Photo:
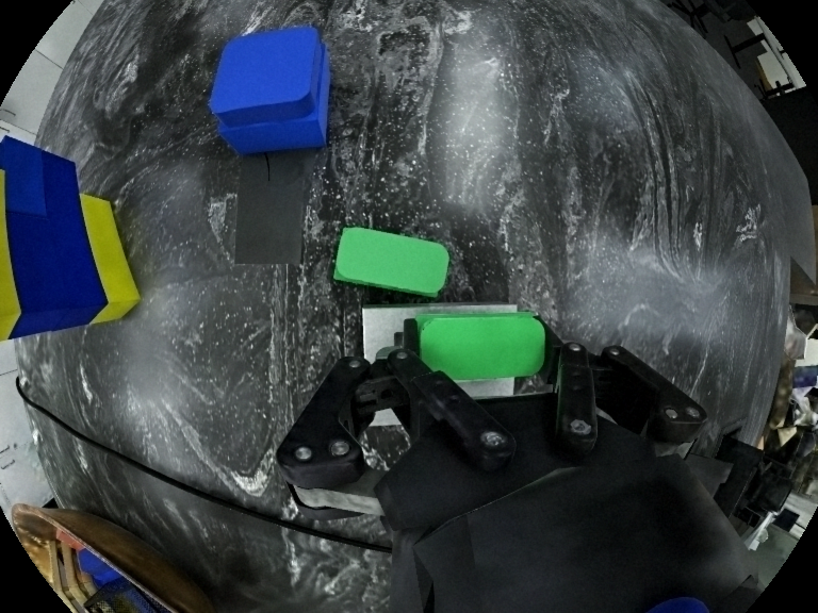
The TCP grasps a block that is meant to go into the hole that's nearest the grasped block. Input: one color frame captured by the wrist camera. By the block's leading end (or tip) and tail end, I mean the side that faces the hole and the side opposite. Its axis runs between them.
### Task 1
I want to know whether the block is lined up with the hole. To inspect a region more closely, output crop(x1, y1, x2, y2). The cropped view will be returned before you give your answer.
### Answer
crop(320, 180, 580, 440)
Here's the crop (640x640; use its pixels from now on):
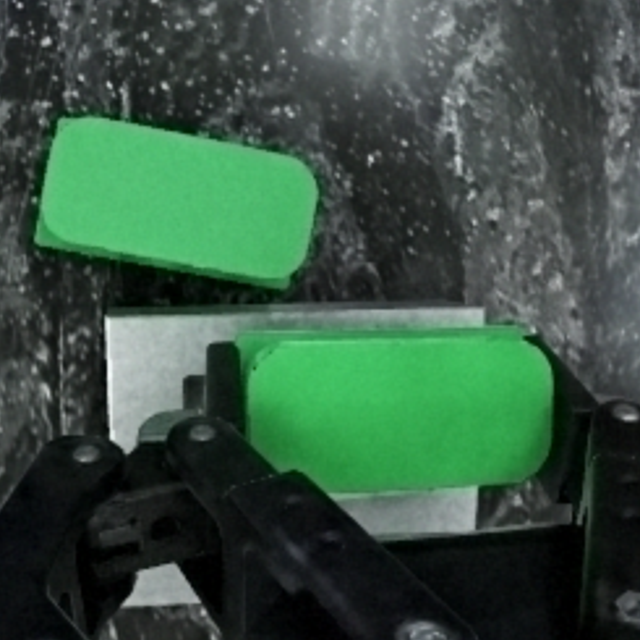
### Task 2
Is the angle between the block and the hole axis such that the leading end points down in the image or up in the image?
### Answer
down
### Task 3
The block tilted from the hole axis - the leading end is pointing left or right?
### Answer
right
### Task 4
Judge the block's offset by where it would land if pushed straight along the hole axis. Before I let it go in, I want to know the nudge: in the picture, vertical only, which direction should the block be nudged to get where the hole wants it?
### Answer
Down
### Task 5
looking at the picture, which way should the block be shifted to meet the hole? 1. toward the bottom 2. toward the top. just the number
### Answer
1
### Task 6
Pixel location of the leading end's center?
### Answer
x=370, y=396
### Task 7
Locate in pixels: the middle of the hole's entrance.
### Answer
x=317, y=437
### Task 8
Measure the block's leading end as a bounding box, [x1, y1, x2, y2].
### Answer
[234, 326, 496, 465]
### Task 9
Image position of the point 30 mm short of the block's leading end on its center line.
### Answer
x=397, y=411
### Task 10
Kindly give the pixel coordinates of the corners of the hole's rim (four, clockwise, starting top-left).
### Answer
x=182, y=375, x=442, y=364, x=437, y=490, x=186, y=510
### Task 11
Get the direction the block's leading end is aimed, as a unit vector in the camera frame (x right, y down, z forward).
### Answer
[0.02, 0.00, 1.00]
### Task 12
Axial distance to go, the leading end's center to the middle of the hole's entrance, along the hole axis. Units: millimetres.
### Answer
7.3 mm
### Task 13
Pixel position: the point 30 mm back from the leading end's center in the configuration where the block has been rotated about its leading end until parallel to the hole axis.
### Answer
x=418, y=423
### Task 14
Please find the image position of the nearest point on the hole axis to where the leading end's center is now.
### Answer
x=325, y=444
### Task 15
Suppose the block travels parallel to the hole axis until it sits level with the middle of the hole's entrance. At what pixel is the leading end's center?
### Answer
x=360, y=390
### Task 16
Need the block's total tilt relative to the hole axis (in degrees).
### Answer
10°
